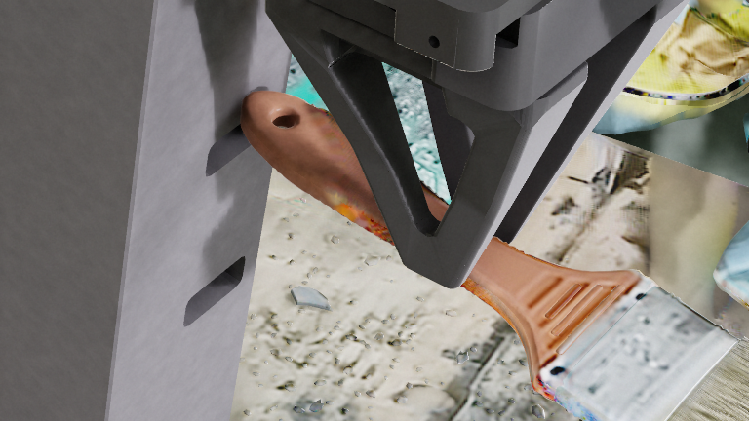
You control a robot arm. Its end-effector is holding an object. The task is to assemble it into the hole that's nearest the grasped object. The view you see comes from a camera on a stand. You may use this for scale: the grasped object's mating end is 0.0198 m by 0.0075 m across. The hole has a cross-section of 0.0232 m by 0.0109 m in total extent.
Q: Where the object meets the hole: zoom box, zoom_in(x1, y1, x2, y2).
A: zoom_in(180, 0, 400, 220)
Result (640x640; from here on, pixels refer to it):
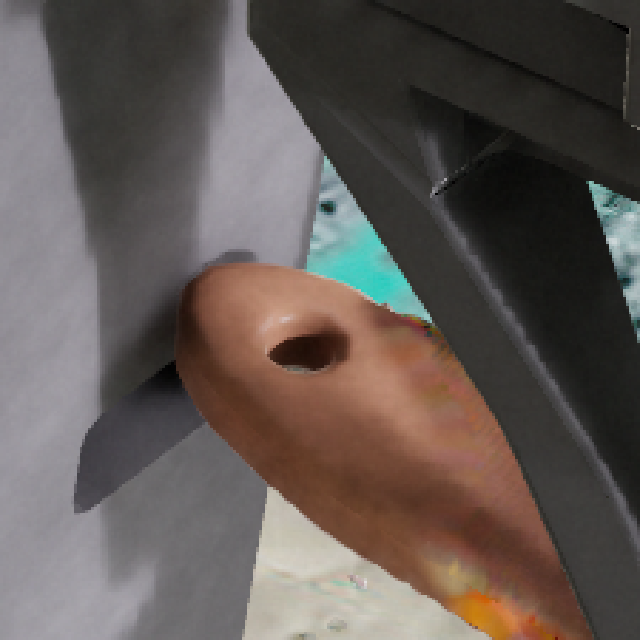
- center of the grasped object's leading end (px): [189, 299]
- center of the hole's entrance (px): [168, 407]
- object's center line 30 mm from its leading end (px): [487, 494]
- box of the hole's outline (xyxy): [72, 301, 263, 513]
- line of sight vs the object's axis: 67°
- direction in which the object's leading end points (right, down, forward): [-0.79, -0.52, 0.33]
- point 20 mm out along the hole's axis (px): [363, 532]
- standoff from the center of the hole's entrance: 0.2 mm
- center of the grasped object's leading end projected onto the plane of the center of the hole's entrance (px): [187, 297]
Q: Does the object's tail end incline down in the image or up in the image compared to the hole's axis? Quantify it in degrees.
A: down, 1°
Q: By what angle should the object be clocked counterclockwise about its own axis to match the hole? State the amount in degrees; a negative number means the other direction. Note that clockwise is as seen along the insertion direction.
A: -5
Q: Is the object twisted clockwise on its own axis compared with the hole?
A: no
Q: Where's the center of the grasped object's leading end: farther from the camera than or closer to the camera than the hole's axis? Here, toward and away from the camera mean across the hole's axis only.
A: closer
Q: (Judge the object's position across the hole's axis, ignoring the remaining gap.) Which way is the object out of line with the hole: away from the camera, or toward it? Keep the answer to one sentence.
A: It is out of line toward the camera.
